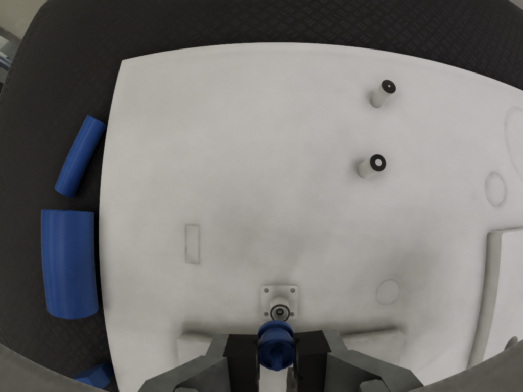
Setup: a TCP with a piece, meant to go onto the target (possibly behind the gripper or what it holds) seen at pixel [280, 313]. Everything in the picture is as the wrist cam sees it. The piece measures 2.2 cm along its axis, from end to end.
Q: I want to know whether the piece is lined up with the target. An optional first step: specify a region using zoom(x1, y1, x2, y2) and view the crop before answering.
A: zoom(210, 270, 330, 390)
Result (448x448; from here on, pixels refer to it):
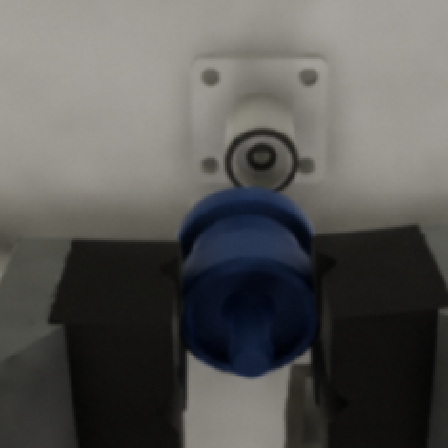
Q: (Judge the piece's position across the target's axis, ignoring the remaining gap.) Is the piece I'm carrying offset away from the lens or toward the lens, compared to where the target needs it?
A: It's offset away from the lens.
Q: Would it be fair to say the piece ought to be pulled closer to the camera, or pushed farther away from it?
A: pulled
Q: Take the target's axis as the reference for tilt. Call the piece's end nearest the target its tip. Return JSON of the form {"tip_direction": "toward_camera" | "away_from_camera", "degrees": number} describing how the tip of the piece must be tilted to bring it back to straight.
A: {"tip_direction": "away_from_camera", "degrees": 3}
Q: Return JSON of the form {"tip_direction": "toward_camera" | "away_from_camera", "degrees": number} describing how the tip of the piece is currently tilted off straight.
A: {"tip_direction": "toward_camera", "degrees": 3}
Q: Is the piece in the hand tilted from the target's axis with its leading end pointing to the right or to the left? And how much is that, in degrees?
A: 1° left
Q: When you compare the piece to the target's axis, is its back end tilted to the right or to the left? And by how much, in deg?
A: 1° right
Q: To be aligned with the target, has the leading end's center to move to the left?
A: no
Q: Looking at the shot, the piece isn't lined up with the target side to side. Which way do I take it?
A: Right
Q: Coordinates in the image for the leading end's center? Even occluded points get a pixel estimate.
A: (245, 244)
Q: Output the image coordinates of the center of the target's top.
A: (261, 163)
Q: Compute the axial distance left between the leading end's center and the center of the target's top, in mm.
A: 10.3
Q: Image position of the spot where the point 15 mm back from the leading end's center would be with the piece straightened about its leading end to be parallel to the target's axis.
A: (246, 314)
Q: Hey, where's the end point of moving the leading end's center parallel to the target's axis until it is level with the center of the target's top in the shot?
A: (244, 206)
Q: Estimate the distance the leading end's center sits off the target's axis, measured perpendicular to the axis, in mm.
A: 5.8
